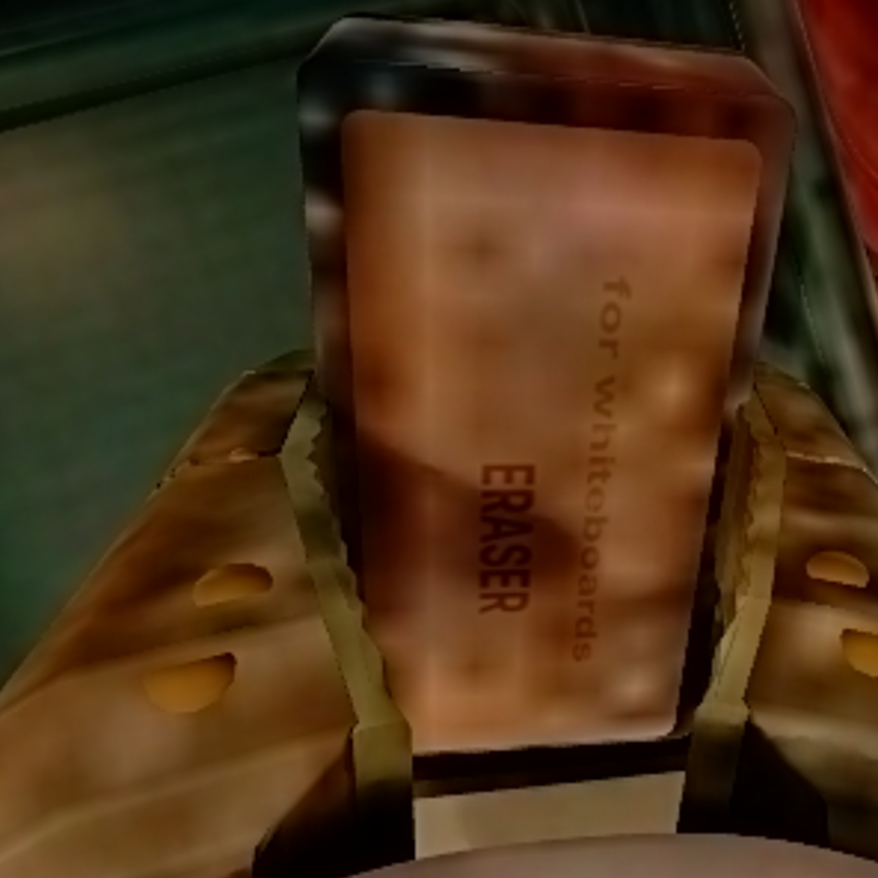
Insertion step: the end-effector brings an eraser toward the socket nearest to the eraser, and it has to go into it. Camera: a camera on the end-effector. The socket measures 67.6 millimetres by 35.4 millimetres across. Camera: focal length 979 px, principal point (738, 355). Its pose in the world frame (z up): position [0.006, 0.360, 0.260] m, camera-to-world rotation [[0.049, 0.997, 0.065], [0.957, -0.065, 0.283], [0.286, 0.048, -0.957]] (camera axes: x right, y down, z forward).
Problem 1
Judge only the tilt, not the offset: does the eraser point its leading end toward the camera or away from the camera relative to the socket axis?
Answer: away

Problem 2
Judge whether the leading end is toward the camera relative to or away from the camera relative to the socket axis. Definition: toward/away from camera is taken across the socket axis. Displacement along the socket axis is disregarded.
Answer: toward

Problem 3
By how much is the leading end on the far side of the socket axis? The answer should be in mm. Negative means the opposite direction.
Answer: -5.7

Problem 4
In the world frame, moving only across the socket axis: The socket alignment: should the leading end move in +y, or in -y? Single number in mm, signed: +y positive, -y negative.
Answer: 2.2

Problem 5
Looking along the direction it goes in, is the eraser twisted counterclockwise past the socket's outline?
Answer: No.

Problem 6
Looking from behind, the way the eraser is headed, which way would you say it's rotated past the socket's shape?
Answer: Clockwise.

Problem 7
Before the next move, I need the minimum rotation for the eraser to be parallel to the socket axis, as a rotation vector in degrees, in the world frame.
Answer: [-1, -9, -1]

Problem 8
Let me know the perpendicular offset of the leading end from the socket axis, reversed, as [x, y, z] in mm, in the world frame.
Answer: [-1.5, 2.2, -5.2]

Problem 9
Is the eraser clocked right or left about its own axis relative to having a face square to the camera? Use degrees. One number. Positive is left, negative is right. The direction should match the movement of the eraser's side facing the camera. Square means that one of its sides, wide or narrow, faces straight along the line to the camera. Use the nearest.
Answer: -3

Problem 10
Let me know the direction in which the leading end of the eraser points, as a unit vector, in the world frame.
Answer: [0.89, -0.06, -0.45]
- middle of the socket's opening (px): (533, 694)
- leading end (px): (526, 688)
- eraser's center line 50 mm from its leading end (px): (536, 481)
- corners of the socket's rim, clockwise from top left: (363, 651), (675, 631), (713, 740), (348, 775)
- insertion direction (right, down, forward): [-0.12, 0.94, 0.33]
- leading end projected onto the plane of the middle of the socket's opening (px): (524, 713)
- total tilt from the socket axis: 9 deg
